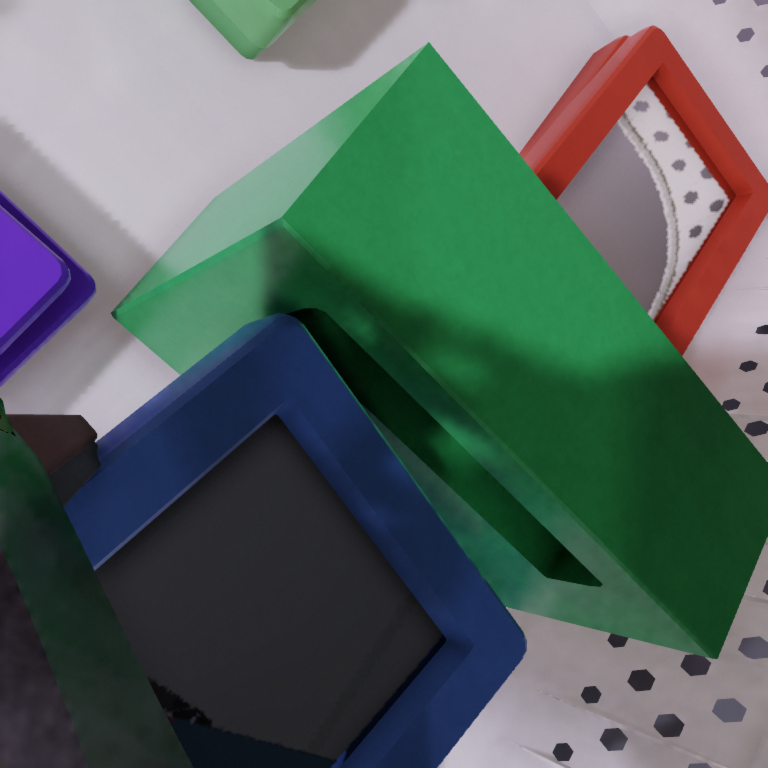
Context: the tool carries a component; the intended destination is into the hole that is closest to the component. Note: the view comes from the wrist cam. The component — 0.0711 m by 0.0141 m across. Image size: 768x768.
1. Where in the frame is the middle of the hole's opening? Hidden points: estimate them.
[448, 461]

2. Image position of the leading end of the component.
[403, 484]

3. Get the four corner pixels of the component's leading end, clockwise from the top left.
[260, 315], [296, 303], [540, 645], [488, 628]

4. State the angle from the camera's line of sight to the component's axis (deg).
68

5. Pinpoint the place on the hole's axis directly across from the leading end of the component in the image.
[426, 496]

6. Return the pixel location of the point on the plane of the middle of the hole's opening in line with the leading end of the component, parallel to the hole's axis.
[425, 449]

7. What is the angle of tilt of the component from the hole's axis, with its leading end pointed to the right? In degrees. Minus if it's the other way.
+11

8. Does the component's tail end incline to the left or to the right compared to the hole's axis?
Left

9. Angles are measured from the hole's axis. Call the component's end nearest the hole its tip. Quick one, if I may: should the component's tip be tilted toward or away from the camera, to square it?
Toward

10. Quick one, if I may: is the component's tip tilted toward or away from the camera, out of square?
Away

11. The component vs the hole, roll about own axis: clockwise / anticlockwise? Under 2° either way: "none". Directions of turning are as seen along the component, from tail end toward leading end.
none

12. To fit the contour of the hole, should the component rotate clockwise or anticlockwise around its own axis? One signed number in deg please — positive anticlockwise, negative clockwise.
-1

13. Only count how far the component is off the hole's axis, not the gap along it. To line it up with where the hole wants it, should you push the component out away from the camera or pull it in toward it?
Pull in

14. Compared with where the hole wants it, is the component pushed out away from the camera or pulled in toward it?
Pushed out

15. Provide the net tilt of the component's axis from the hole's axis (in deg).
12
